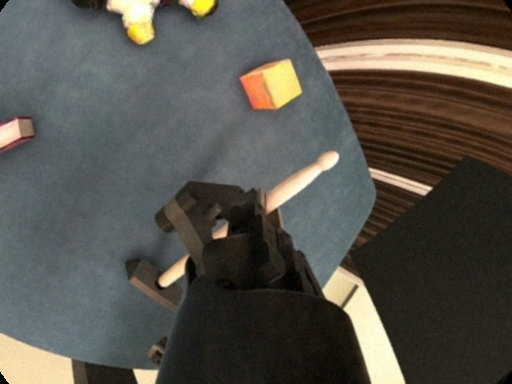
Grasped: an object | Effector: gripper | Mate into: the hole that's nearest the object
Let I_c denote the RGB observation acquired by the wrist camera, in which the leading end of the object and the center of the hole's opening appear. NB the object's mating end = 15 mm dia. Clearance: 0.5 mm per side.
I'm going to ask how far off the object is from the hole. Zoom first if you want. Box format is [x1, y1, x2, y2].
[130, 240, 230, 340]
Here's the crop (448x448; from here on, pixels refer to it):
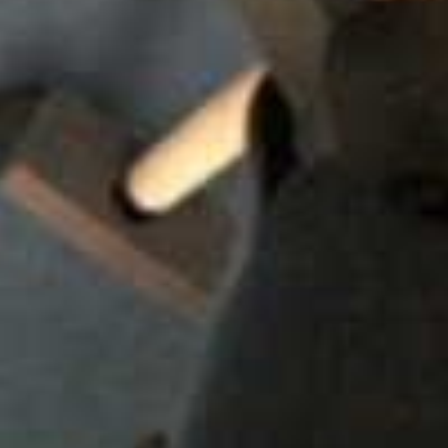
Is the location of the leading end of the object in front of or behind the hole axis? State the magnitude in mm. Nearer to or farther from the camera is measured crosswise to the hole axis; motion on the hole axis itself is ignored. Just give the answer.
Behind, 4.7 mm
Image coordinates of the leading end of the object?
(146, 189)
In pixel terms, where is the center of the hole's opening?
(134, 197)
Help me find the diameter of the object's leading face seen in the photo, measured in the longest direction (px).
50 px
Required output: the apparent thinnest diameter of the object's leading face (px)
36 px
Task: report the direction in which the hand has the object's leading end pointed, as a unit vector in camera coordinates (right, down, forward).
[-0.75, 0.60, 0.29]
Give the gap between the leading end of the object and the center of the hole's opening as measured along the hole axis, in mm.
0.9 mm
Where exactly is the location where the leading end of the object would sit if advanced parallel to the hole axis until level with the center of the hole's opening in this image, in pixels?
(144, 190)
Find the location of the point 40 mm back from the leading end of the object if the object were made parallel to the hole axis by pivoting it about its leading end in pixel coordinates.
(227, 133)
